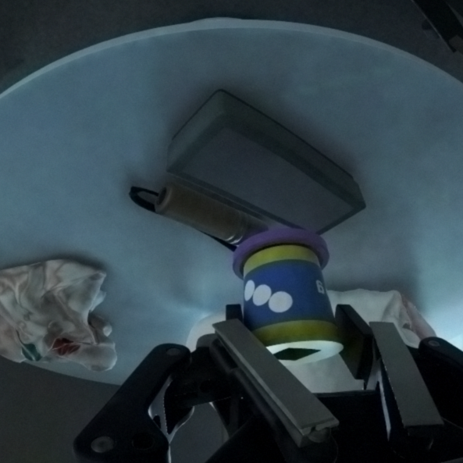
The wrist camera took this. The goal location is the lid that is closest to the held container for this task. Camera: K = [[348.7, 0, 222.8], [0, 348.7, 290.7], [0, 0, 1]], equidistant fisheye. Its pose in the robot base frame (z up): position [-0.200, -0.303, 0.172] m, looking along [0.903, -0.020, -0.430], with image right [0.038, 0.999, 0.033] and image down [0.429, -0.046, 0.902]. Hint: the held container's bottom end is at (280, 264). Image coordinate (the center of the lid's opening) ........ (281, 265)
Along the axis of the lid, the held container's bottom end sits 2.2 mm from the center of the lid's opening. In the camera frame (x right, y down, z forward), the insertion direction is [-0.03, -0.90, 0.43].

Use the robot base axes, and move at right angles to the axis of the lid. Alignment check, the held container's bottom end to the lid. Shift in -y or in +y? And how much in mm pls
1 mm +y
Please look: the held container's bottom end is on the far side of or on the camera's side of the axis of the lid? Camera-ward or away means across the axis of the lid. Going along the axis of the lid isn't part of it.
camera's side
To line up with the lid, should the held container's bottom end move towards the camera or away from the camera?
away
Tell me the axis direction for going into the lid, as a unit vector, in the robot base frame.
[0.00, 0.00, -1.00]
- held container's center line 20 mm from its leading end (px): (285, 300)
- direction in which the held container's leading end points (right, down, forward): [-0.05, -0.91, 0.41]
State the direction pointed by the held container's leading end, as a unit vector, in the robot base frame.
[-0.02, -0.01, -1.00]
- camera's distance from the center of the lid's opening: 18.3 cm
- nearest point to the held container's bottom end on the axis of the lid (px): (281, 269)
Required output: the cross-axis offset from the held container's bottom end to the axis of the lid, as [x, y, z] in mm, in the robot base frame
[5.6, 1.2, 0.0]
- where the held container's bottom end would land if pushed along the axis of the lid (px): (280, 260)
